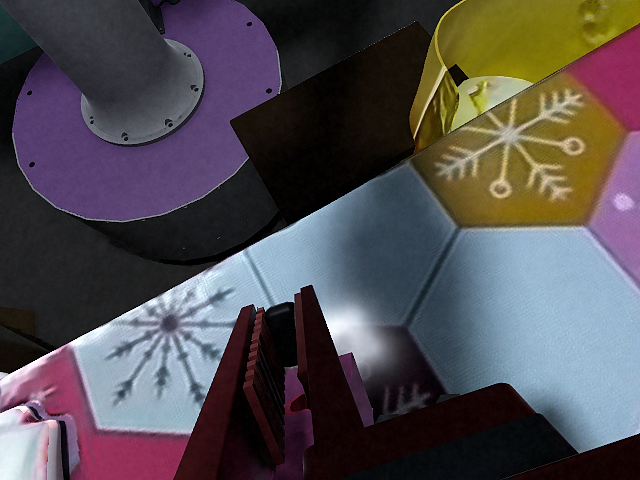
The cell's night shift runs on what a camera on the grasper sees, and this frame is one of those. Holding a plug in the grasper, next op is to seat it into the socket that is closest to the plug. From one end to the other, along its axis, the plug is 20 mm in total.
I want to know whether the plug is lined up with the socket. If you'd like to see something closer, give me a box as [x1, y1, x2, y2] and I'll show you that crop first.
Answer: [230, 260, 440, 470]
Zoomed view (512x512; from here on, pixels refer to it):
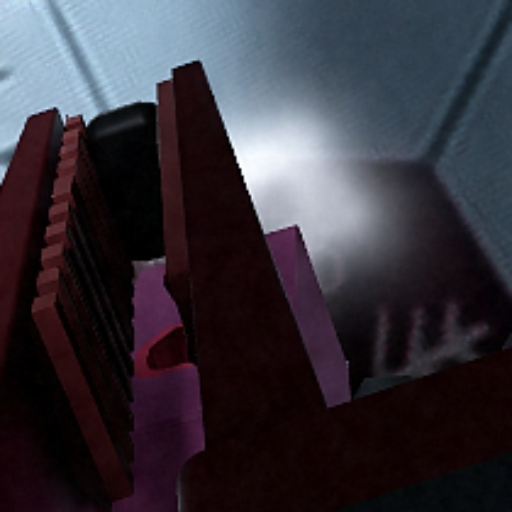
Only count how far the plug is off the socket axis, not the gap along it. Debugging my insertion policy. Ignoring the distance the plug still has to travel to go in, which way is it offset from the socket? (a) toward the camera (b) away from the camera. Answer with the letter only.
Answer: a
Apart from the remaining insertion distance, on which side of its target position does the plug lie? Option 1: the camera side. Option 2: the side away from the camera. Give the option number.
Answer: 1
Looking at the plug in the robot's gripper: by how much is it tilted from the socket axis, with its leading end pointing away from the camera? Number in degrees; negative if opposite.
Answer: 7
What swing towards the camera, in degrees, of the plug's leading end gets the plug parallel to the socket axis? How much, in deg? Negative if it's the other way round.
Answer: 7
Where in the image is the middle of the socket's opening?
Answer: (199, 339)
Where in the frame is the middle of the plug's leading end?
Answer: (169, 251)
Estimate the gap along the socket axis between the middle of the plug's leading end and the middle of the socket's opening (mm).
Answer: 13.9 mm
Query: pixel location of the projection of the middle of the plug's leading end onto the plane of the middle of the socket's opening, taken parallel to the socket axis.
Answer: (205, 352)
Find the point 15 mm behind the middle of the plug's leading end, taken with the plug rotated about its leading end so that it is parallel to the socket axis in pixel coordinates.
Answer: (129, 140)
